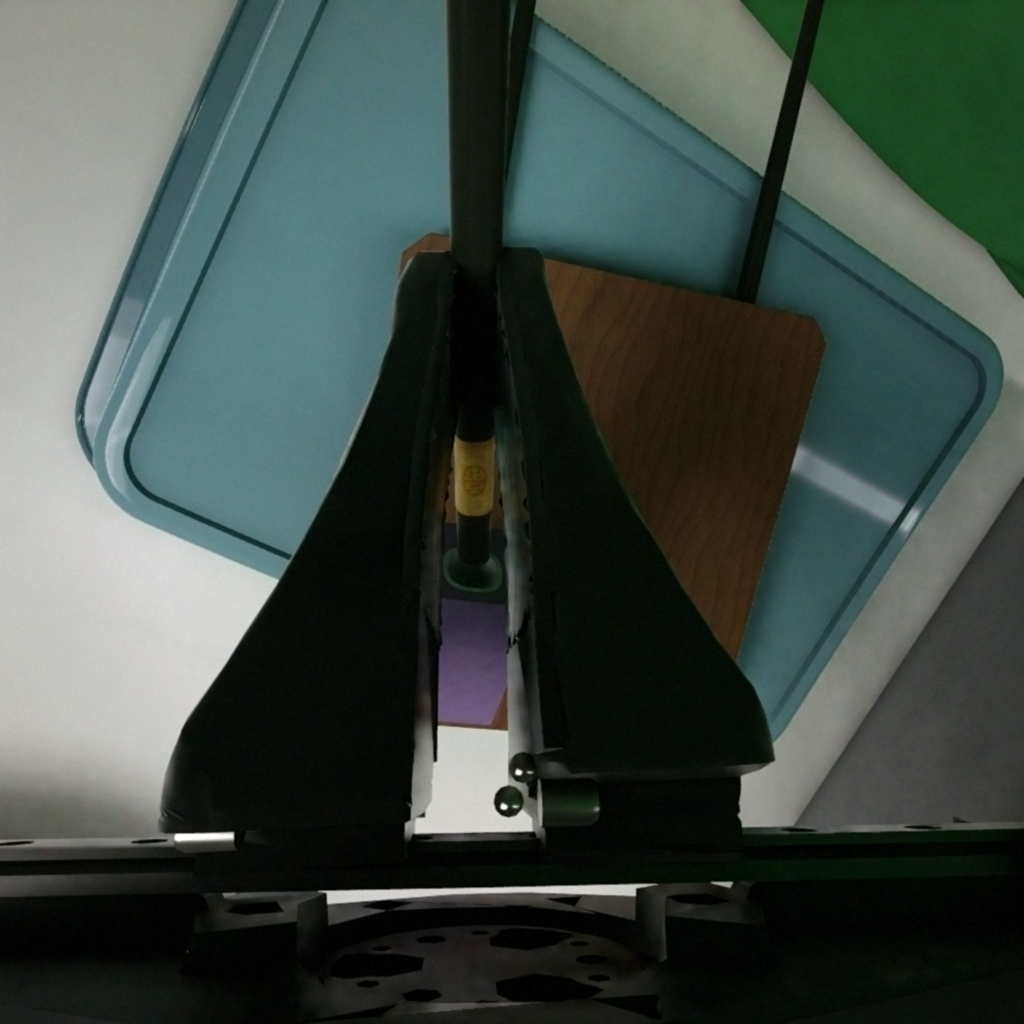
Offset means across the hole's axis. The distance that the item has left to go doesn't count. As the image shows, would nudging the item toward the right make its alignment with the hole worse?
No

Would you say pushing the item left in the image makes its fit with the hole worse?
Yes

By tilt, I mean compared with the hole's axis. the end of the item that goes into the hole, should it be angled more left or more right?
left

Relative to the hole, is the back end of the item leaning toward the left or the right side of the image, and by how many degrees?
Toward the left side, 9 degrees

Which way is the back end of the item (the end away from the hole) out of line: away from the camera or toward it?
Toward it

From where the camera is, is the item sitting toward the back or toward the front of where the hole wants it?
back
